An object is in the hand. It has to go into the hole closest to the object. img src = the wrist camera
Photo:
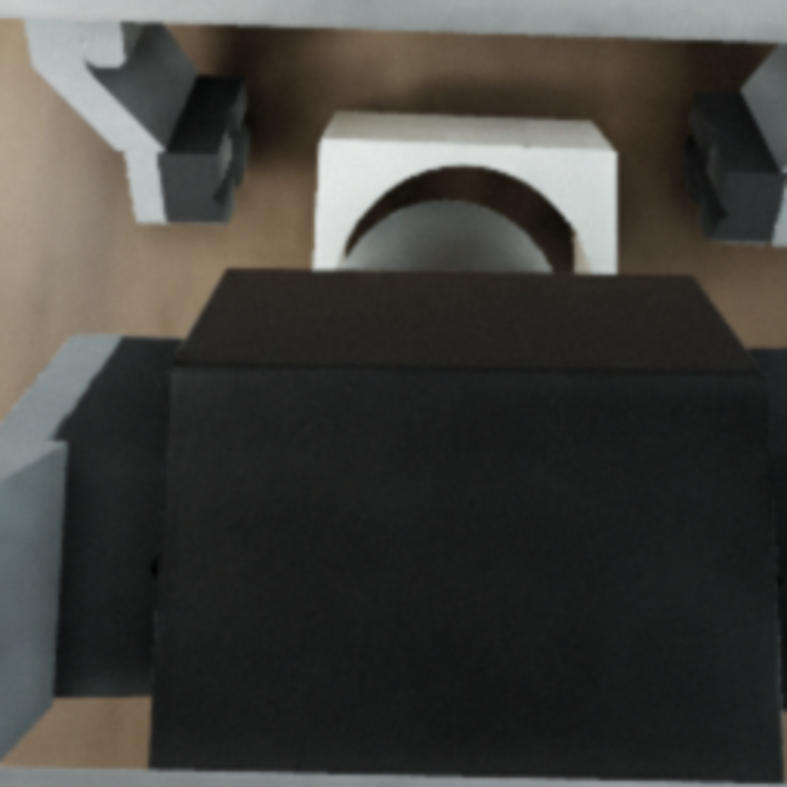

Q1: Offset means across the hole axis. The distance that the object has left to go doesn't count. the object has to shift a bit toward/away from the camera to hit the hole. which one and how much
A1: toward, 2 mm
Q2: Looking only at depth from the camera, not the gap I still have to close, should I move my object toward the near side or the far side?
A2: Toward the near side.
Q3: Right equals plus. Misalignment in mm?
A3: -3 mm
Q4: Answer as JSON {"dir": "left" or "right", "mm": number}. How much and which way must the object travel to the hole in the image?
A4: {"dir": "right", "mm": 3}
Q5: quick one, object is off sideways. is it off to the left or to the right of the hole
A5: to the left
